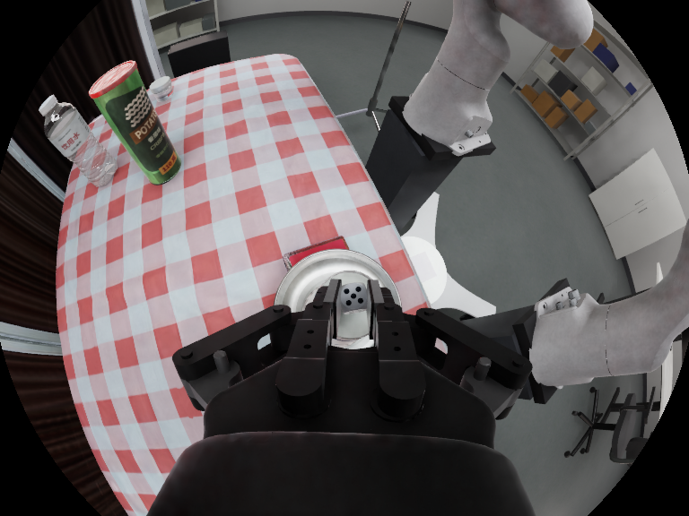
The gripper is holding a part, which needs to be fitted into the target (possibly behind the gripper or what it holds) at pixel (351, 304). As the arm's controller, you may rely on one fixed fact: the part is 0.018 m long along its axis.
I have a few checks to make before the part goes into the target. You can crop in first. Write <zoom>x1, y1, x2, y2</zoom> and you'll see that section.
<zoom>280, 240, 400, 360</zoom>
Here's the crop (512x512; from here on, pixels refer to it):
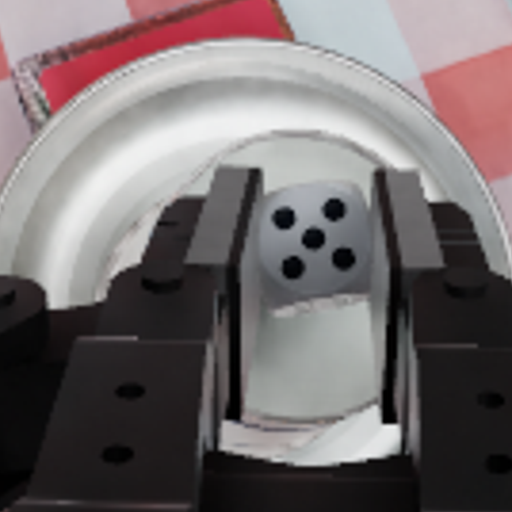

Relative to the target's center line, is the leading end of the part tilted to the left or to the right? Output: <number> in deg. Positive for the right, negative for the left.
12

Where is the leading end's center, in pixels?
(314, 259)

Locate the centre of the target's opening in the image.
(303, 273)

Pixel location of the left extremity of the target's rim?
(157, 268)

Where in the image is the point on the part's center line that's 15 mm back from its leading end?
(313, 241)

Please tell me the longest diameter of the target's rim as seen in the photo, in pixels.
285 px

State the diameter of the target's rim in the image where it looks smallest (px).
277 px

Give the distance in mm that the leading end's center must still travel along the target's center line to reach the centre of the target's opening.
Hard to tell when looking along the axis: probably 10 to 29 mm. A side view would settle it.

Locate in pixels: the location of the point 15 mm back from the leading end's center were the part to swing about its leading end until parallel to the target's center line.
(335, 243)

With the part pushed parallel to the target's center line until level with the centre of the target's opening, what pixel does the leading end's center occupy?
(298, 271)
